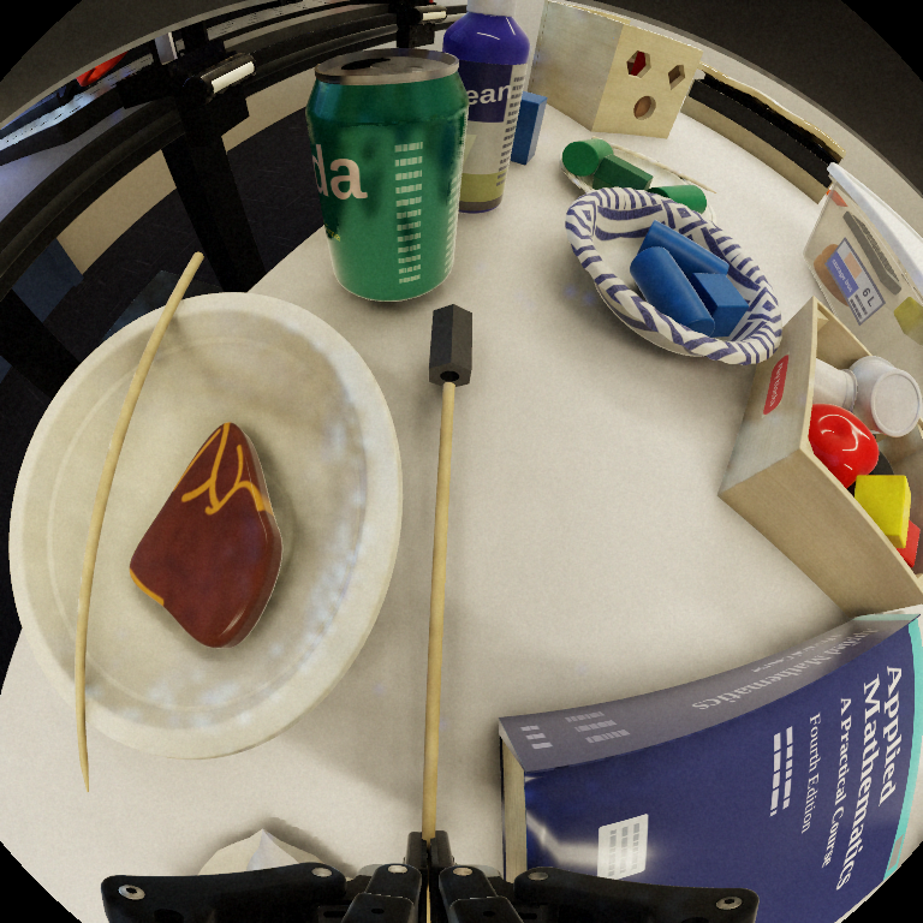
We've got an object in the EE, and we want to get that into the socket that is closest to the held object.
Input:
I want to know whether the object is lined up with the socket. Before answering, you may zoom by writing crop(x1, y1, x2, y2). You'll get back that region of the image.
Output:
crop(380, 320, 510, 450)
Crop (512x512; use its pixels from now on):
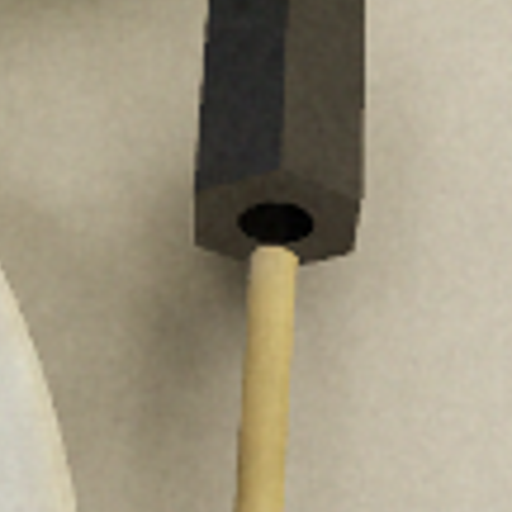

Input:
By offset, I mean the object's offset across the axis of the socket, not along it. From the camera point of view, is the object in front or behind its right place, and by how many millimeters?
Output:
In front, 3.5 mm

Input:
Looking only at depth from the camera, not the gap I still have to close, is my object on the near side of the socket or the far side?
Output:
It's on the near side.
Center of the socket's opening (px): [276, 223]
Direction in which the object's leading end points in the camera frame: [0.04, -0.93, 0.37]
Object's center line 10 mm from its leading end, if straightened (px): [270, 344]
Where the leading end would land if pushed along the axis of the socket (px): [275, 203]
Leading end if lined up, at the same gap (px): [274, 274]
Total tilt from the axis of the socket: 1 deg
